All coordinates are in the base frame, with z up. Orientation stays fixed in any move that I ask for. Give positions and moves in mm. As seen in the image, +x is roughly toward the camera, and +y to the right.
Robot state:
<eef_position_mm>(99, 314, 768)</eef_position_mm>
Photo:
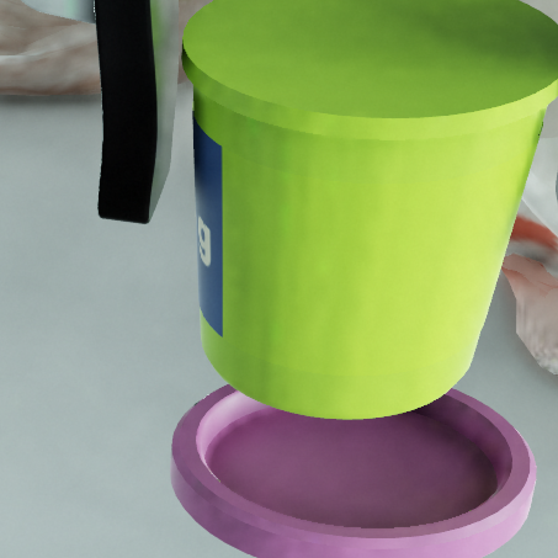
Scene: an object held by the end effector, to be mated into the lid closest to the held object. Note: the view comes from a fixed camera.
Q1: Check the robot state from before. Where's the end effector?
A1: (99, 314, 768)
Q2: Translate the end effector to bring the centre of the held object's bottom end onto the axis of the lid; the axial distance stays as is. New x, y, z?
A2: (104, 317, 768)
